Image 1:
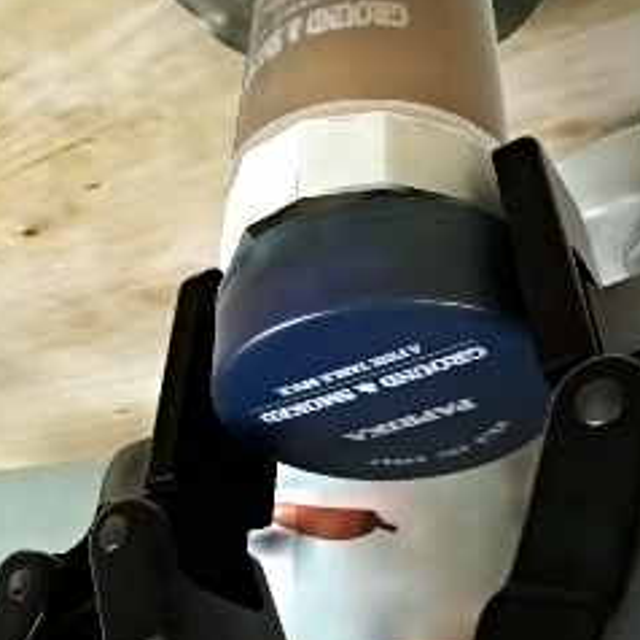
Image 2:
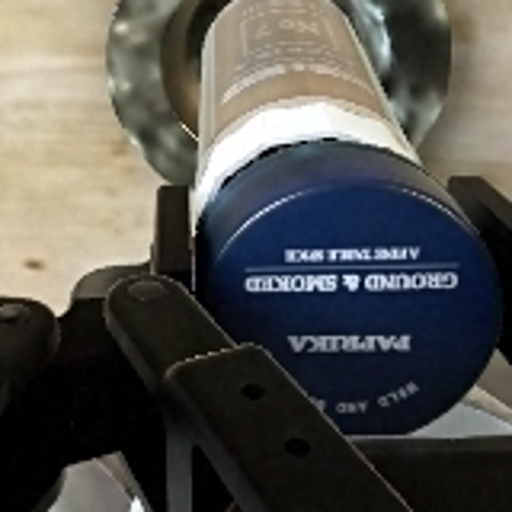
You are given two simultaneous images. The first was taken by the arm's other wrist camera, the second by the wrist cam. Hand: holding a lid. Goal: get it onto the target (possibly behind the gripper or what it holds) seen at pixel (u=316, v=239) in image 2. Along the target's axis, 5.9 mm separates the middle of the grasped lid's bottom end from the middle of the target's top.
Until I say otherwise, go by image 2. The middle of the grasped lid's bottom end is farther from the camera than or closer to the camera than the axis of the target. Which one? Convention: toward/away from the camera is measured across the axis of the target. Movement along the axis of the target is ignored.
Farther
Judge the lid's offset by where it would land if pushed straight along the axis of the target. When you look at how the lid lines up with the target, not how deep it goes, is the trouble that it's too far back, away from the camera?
Yes
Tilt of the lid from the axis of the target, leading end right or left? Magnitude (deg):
5 degrees left
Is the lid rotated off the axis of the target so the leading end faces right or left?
Left
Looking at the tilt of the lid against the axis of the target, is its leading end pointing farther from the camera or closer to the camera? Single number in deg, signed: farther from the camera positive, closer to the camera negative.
3
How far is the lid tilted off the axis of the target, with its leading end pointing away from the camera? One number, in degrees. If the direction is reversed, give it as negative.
3
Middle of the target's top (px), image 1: (371, 275)
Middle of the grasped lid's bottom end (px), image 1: (391, 315)
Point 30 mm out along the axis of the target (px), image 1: (369, 464)
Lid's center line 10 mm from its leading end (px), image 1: (393, 372)
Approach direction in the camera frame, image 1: [0.04, -0.76, 0.65]
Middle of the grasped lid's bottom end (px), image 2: (328, 272)
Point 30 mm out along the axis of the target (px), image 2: (339, 344)
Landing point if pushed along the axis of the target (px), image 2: (324, 254)
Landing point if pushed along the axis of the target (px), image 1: (391, 281)
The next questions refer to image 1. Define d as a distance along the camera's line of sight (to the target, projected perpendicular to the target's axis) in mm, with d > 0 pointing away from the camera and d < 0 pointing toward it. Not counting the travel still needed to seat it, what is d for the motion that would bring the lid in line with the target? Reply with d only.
-1.9
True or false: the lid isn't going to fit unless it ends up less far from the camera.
True
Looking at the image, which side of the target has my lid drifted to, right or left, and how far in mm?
Right, 3.0 mm
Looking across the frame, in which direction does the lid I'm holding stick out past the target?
To the right.
